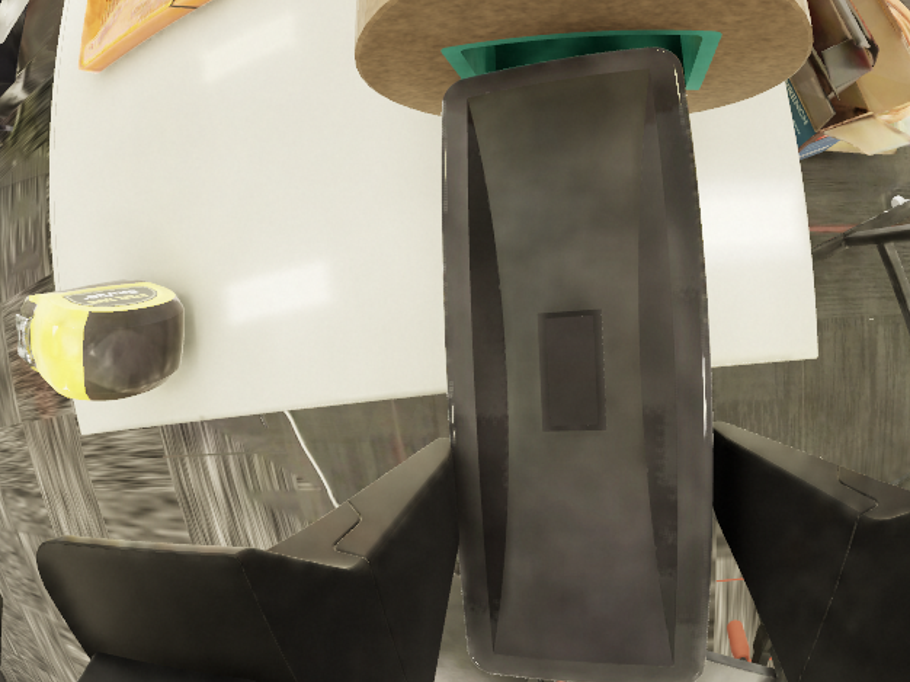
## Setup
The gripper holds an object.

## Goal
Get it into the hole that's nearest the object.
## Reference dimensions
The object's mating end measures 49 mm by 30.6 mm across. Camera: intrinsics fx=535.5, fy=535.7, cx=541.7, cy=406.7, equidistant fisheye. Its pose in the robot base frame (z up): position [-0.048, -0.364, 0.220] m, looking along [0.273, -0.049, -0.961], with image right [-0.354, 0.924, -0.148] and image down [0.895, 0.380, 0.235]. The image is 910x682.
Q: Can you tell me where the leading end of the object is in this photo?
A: [572, 91]
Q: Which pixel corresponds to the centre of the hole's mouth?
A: [585, 65]
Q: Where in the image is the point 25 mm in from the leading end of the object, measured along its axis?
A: [579, 194]
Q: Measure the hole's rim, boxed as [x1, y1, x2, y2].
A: [458, 35, 707, 96]
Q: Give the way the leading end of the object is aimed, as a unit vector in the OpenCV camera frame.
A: [-0.05, -1.00, -0.06]
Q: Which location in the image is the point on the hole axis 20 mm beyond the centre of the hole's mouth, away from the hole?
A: [590, 147]
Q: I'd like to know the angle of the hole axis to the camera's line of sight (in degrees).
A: 67
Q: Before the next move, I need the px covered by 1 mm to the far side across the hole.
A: 1.6
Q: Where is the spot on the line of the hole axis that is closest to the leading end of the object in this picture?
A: [587, 93]
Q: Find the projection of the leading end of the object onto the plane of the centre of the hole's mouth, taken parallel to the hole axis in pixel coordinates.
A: [570, 63]
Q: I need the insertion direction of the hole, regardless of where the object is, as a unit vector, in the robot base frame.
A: [-0.91, -0.40, 0.00]
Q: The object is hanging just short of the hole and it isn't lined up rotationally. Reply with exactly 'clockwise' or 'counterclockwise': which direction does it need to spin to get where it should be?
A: clockwise
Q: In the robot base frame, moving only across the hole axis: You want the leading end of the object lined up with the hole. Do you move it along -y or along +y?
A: +y
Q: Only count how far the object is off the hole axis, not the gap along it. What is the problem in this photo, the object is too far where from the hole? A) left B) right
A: A
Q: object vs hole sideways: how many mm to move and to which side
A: 3.2 mm, right
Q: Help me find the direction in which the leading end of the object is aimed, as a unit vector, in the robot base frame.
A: [-0.89, -0.42, -0.17]
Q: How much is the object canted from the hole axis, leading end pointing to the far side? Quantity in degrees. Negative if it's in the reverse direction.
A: 10
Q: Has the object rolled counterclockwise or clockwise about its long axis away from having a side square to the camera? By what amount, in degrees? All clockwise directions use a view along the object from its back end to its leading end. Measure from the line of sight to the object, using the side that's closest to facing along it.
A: 10 degrees counterclockwise
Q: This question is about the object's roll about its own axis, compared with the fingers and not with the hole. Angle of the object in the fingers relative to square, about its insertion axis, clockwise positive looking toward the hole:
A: -17°
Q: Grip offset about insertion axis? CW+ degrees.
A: -17°
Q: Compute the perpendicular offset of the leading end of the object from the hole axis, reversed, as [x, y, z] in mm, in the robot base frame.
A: [-1.2, 2.8, -2.1]
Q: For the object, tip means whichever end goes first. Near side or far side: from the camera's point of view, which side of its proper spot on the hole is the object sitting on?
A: Near side
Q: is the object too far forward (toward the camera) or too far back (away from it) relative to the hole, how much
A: too far forward, 1.9 mm
